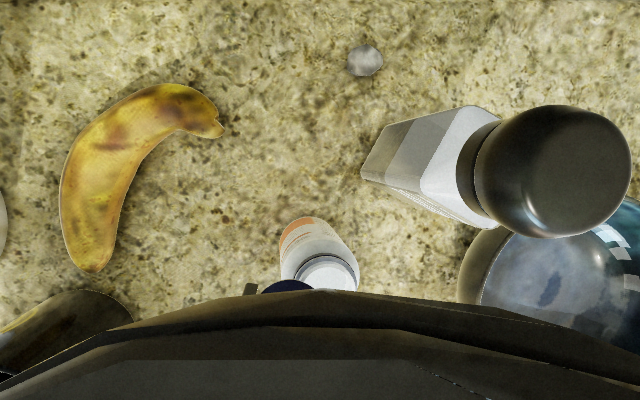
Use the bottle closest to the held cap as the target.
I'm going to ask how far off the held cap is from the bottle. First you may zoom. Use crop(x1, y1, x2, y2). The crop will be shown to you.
crop(190, 170, 420, 400)
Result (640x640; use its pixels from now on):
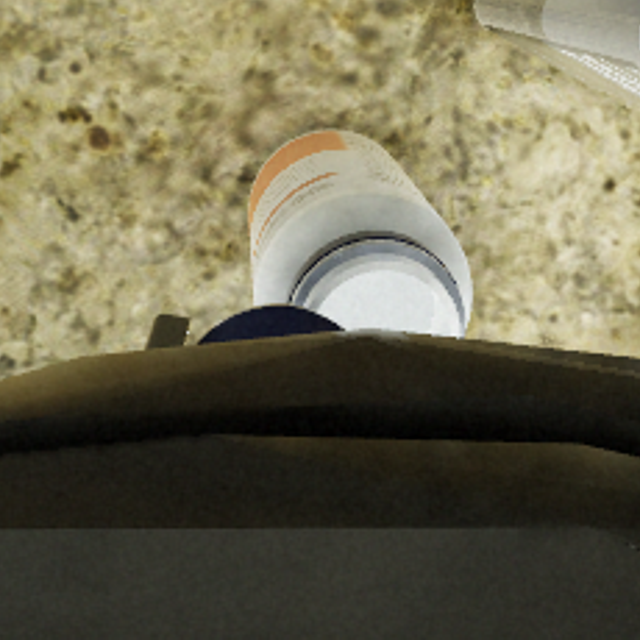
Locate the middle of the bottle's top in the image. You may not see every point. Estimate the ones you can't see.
(380, 339)
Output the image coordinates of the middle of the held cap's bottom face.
(275, 411)
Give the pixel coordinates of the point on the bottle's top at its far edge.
(397, 413)
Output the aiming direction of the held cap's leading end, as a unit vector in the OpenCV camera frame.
[-0.15, 0.16, 0.98]
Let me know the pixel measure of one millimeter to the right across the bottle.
4.9
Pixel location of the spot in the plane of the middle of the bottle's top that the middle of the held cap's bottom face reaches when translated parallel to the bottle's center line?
(271, 371)
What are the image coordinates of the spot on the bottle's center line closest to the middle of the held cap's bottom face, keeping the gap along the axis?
(395, 375)
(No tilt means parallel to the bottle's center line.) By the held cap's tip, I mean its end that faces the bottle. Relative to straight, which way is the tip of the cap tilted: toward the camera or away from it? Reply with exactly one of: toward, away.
away
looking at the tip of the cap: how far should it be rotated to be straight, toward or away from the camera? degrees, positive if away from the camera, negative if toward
-16°
